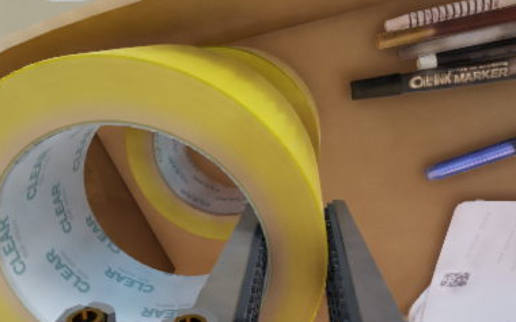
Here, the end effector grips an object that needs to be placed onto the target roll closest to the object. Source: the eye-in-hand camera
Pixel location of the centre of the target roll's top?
(220, 151)

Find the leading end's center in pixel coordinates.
(184, 188)

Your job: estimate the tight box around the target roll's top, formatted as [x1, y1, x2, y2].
[124, 46, 320, 240]

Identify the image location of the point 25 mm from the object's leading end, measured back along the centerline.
(167, 212)

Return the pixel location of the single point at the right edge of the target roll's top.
(320, 153)

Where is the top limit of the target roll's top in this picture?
(215, 45)

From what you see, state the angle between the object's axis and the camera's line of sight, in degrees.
27

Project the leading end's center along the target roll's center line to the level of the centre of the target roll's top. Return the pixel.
(221, 149)

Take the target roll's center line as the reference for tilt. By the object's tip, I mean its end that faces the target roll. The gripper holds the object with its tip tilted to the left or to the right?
The tip is tilted to the left.

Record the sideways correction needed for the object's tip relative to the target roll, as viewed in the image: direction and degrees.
Right, 3°

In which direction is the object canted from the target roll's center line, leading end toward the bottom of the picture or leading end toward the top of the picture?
Up

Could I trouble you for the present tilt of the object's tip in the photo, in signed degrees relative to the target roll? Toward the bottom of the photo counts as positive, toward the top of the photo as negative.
-3°
